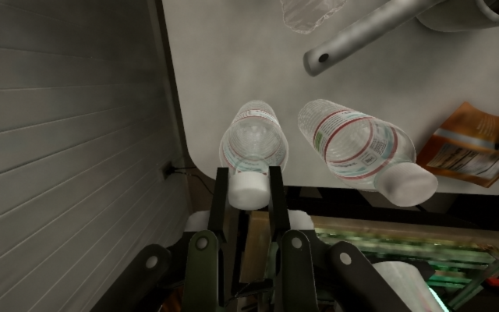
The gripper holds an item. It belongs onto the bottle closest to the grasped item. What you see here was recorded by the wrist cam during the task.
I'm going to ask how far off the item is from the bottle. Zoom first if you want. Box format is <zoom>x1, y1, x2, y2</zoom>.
<zoom>180, 130, 280, 230</zoom>
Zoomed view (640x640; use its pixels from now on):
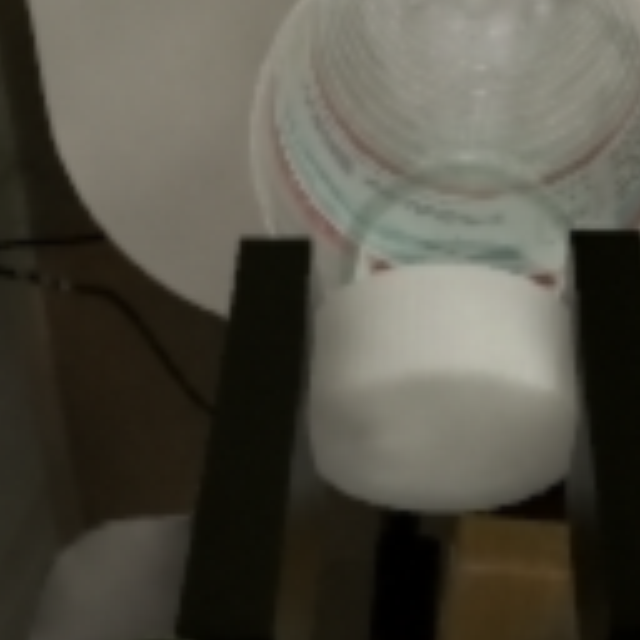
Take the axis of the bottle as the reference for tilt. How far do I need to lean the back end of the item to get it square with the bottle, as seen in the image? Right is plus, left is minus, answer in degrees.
-5°
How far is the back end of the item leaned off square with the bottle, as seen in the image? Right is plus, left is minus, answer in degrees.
5°
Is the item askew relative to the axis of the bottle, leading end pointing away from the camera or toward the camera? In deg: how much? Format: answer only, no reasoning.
20 deg toward
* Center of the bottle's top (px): x=463, y=281
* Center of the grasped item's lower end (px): x=442, y=349
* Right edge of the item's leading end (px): x=580, y=352
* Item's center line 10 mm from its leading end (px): x=443, y=439
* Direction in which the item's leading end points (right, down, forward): [0.00, -0.72, 0.70]
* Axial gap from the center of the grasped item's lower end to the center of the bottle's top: 12.9 mm
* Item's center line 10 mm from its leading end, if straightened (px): x=436, y=414
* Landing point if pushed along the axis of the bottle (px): x=449, y=280
